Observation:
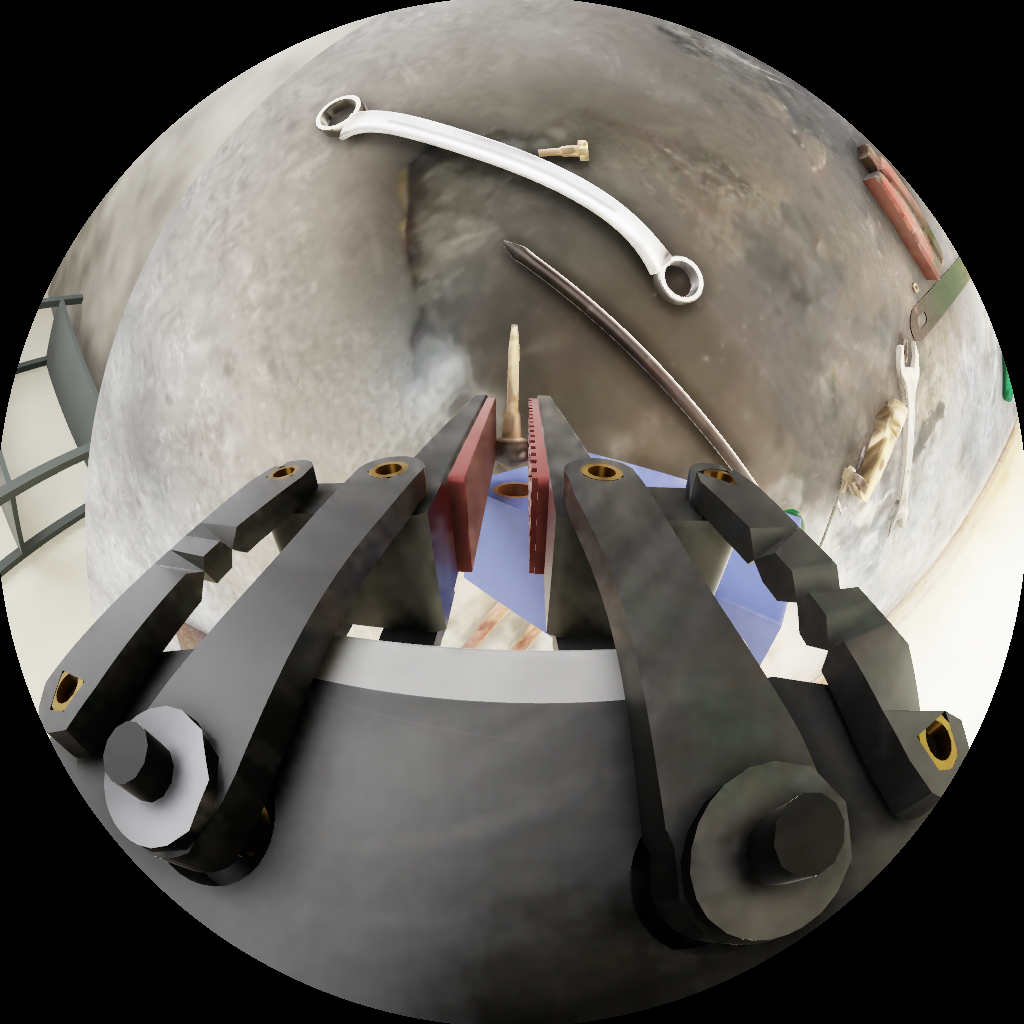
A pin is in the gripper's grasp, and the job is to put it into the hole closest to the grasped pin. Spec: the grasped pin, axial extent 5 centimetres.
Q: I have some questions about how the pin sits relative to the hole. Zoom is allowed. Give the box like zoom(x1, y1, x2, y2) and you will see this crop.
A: zoom(420, 340, 650, 570)
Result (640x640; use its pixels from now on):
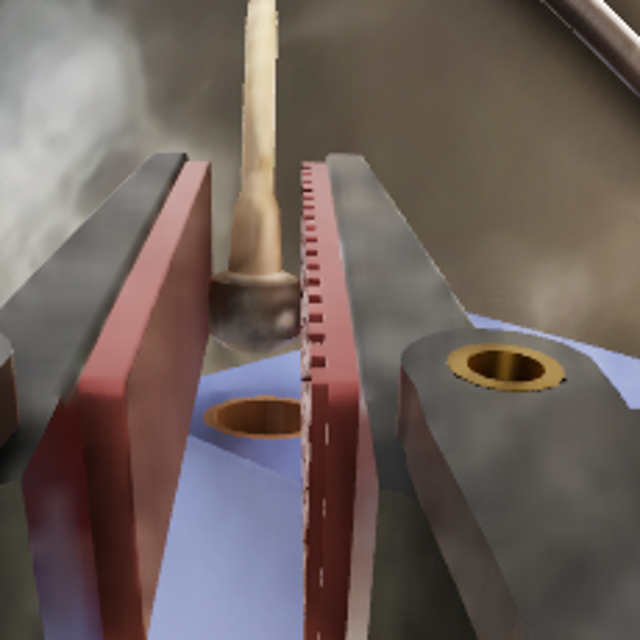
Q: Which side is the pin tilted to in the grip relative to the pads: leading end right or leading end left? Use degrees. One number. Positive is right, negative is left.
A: -1
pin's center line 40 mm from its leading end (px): [261, 32]
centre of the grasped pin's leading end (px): [253, 346]
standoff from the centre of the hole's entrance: 8.6 mm
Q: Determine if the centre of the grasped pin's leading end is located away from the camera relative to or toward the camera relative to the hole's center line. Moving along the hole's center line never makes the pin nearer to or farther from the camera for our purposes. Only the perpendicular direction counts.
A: away
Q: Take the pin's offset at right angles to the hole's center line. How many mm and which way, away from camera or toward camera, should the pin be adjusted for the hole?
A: 2.8 mm toward the camera.
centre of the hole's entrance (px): [267, 416]
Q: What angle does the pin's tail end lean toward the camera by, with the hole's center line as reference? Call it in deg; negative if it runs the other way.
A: 0
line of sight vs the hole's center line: 69°
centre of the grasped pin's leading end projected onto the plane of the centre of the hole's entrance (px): [252, 409]
